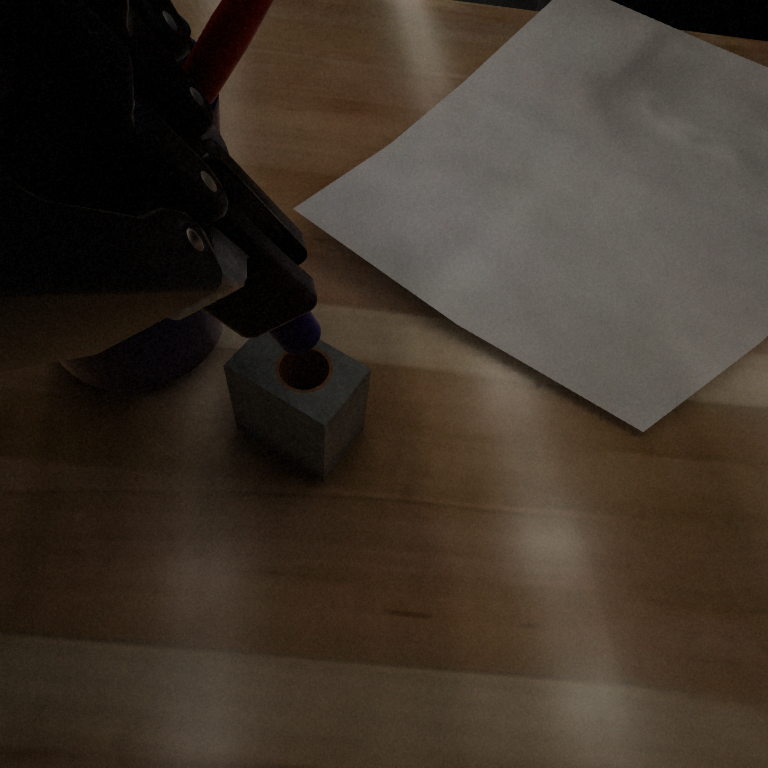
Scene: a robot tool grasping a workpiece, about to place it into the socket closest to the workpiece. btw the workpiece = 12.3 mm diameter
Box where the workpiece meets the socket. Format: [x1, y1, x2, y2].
[220, 280, 350, 410]
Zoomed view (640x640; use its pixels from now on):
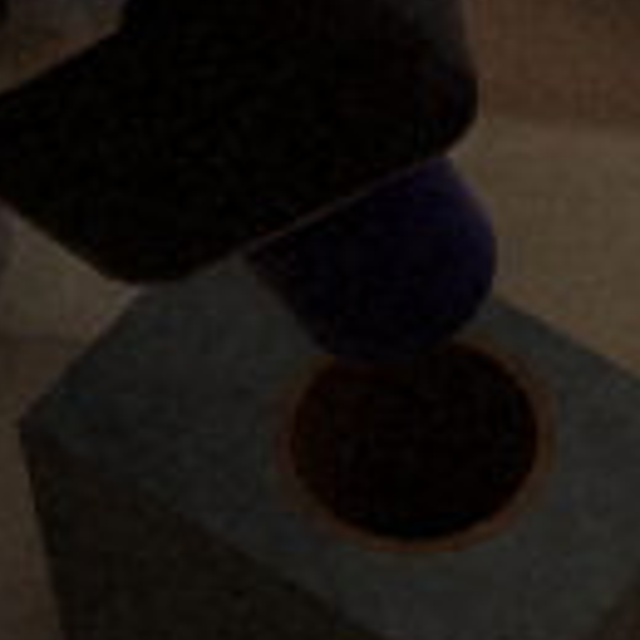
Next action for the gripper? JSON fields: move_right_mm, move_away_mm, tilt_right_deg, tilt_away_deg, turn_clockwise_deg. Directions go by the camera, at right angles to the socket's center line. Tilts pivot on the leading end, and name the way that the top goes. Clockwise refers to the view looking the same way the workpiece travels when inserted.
{"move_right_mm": 0.6, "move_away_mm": -0.1, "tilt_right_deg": 22, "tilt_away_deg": 3, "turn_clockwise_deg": 0}
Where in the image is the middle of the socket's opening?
(414, 436)
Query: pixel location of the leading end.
(399, 277)
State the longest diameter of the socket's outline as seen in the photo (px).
247 px
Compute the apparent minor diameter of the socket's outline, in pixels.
202 px
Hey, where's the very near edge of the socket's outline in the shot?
(418, 540)
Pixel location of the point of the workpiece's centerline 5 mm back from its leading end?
(363, 229)
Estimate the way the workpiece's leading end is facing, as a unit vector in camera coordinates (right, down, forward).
[0.28, 0.45, 0.85]
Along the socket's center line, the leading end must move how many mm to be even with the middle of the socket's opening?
16 mm
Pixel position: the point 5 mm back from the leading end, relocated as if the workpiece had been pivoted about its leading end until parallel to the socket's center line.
(397, 221)
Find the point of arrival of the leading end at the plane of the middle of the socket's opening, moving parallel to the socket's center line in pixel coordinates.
(404, 435)
